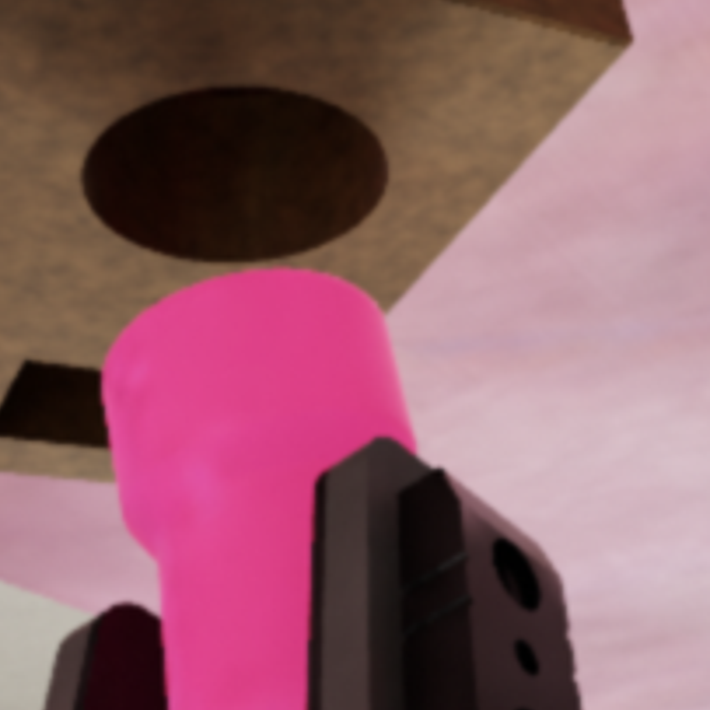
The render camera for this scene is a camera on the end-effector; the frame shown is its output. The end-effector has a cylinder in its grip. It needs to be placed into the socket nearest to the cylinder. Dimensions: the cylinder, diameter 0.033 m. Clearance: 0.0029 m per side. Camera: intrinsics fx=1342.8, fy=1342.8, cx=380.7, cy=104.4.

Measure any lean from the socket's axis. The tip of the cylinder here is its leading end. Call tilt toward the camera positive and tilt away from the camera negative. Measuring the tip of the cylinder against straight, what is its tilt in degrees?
-5°
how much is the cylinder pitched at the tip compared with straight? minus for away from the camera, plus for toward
-5°
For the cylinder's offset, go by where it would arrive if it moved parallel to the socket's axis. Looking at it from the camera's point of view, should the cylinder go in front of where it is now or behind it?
behind
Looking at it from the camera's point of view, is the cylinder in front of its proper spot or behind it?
front
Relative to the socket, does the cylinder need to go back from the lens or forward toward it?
Back from the lens, 2 mm.
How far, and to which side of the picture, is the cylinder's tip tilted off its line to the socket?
8° to the left
